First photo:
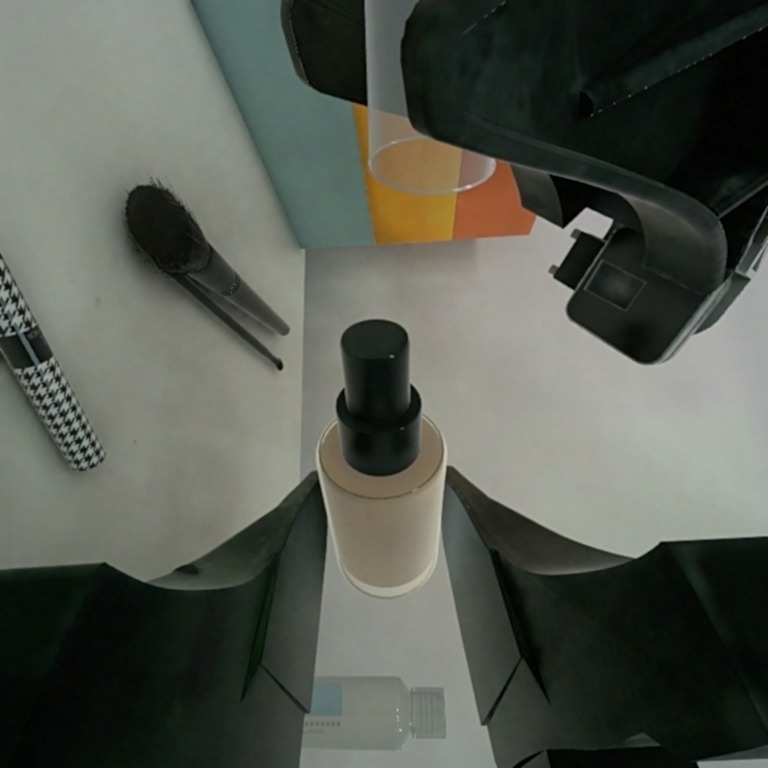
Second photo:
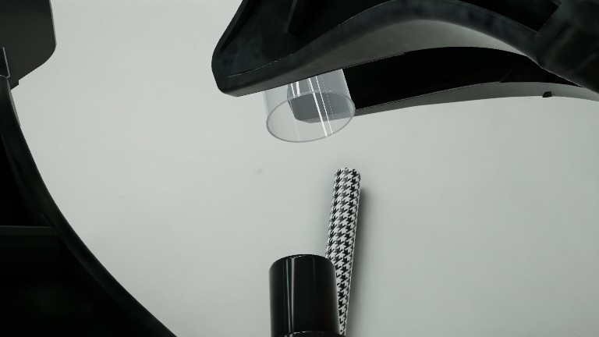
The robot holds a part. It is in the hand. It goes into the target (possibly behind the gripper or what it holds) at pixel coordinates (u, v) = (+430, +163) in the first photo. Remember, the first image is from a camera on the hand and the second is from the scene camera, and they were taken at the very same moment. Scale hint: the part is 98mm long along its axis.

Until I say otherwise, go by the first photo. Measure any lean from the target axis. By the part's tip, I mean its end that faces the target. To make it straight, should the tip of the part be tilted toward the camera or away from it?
The tip should be tilted 8° toward the camera.

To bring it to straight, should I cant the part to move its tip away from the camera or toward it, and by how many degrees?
Tip toward the camera, 8°

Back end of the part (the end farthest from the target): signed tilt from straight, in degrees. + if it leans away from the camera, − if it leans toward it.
-8°

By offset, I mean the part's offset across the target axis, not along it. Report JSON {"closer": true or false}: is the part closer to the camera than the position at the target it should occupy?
{"closer": true}

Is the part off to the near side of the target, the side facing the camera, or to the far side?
near

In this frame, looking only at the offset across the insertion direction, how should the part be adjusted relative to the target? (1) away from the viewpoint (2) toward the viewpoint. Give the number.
1

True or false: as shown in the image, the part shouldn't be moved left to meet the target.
True

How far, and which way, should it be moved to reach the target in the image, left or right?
11 mm right
